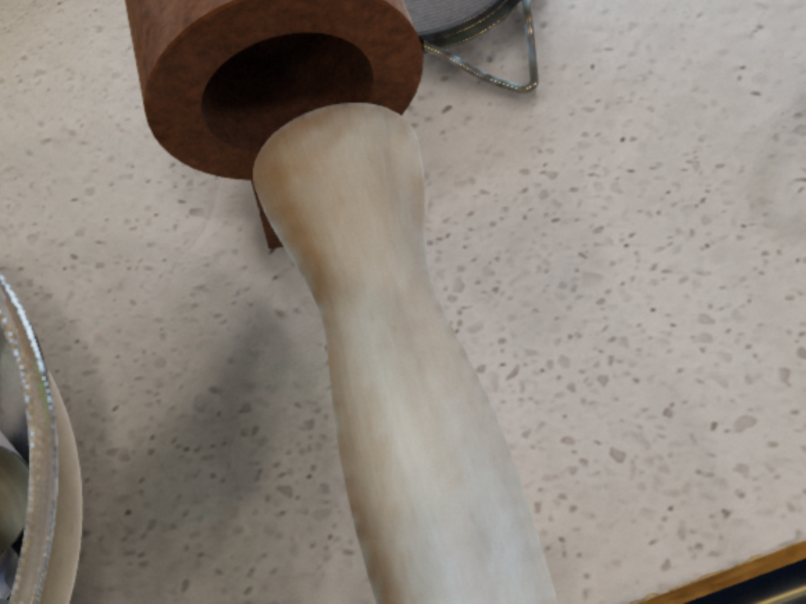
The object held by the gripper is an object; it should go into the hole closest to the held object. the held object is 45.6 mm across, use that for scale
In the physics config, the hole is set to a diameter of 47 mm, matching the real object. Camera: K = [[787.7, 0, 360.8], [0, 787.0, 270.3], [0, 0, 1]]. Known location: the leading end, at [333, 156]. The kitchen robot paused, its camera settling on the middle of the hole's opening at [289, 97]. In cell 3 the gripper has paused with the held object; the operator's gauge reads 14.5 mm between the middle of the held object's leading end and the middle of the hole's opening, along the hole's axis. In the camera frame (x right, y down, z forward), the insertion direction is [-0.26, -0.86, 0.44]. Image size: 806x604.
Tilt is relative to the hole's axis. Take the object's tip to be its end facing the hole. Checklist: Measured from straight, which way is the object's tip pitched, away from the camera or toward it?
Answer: The tip is pitched 4° away from the camera.
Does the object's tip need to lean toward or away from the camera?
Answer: It needs to lean toward the camera.
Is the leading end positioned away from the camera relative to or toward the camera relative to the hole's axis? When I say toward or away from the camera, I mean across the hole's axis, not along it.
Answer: away
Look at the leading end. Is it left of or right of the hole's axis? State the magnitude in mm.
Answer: 7.0 mm right
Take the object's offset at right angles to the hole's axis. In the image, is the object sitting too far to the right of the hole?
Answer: Yes
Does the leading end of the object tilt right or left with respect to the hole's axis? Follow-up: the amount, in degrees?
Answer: 0 deg
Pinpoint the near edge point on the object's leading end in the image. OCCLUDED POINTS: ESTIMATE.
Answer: [318, 102]
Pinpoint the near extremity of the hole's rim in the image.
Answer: [269, 37]
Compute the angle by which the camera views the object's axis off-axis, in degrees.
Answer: 51
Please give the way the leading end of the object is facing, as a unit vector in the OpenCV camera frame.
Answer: [-0.24, -0.83, 0.50]
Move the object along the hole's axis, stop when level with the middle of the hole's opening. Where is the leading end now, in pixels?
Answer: [320, 114]
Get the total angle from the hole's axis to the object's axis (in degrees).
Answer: 4
